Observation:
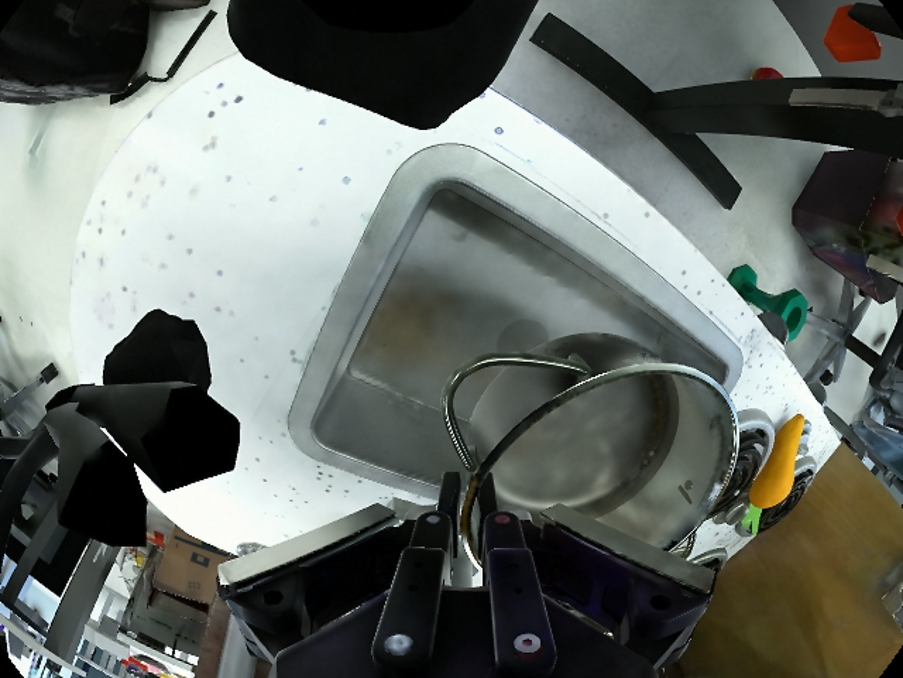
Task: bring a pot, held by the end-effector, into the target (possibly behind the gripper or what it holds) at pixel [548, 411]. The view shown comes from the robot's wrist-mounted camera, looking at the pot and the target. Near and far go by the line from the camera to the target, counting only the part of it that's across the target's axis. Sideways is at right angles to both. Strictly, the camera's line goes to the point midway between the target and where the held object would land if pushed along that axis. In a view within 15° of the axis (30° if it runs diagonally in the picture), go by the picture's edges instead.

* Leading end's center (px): (572, 431)
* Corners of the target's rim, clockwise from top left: (435, 167), (733, 371), (593, 524), (304, 440)
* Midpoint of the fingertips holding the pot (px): (469, 489)
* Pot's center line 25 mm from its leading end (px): (588, 458)
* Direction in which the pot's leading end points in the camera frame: [-0.04, -0.32, 0.95]
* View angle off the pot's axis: 39 degrees
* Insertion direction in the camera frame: [-0.08, -0.45, 0.89]
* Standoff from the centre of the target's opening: 14 mm
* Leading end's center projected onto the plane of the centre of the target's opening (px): (564, 415)

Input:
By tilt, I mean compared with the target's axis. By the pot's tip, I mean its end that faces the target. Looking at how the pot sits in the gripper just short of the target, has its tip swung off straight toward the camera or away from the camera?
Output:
Its tip has swung 8° away from the camera.

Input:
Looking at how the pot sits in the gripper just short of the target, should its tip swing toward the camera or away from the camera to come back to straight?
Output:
Its tip should swing 8° toward the camera.

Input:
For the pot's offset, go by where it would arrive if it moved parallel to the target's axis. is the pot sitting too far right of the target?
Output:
yes

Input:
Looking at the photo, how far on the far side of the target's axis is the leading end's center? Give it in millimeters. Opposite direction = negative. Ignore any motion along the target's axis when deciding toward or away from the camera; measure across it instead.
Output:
9
